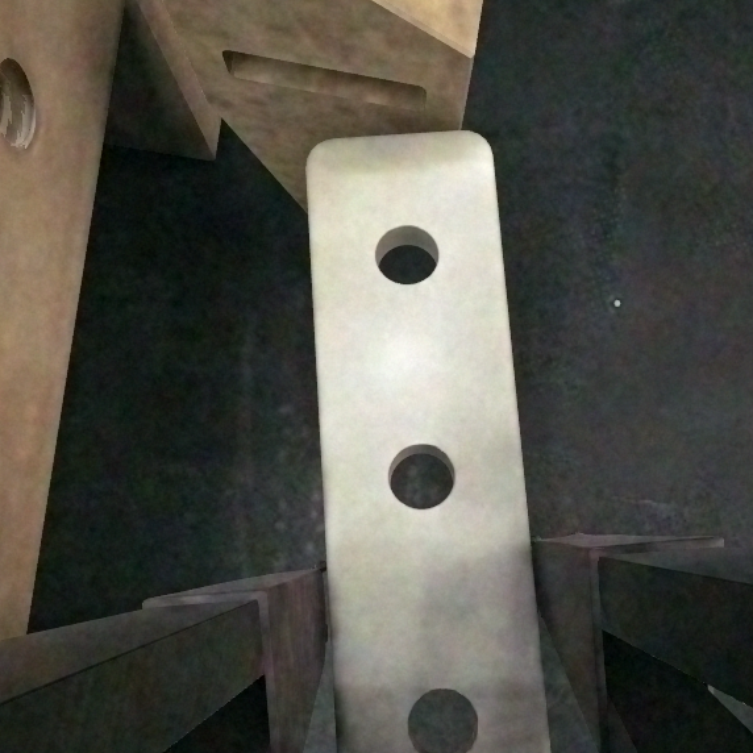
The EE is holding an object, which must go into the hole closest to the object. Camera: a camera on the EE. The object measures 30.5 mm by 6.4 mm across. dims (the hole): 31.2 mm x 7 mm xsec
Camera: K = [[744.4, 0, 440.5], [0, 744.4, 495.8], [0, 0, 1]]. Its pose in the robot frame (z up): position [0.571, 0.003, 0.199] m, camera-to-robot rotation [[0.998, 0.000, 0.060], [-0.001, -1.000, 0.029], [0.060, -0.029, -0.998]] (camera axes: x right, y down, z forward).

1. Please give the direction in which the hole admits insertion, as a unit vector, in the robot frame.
[0.15, 0.99, 0.00]
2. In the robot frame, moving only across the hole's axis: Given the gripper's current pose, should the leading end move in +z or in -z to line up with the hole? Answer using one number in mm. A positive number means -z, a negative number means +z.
-8
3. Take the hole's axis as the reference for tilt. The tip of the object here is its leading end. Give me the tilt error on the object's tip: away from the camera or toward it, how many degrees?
Away from the camera, 10°
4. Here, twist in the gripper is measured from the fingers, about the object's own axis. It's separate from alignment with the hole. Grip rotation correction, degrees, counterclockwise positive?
+2°
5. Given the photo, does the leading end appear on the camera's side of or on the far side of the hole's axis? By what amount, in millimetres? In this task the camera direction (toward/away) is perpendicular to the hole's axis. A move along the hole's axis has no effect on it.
6 mm to the far side
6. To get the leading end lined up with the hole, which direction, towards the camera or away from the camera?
towards
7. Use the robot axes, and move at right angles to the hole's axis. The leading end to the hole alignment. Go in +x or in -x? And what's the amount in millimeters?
12 mm -x
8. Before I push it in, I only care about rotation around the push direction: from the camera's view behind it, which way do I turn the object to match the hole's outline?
Clockwise
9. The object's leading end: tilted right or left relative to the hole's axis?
left
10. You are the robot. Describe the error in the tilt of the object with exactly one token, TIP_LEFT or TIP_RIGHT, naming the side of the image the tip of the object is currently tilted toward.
TIP_LEFT
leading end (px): (399, 142)
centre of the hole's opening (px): (326, 81)
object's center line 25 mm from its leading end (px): (409, 282)
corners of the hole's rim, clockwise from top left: (219, 48), (426, 87), (424, 112), (230, 76)
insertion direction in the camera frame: [0.15, -0.99, 0.04]
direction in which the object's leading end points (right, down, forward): [-0.08, -0.98, 0.17]
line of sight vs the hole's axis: 61 degrees
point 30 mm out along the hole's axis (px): (296, 271)
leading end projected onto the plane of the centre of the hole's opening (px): (402, 122)
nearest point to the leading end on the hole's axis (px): (322, 103)
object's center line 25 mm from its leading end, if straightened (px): (376, 289)
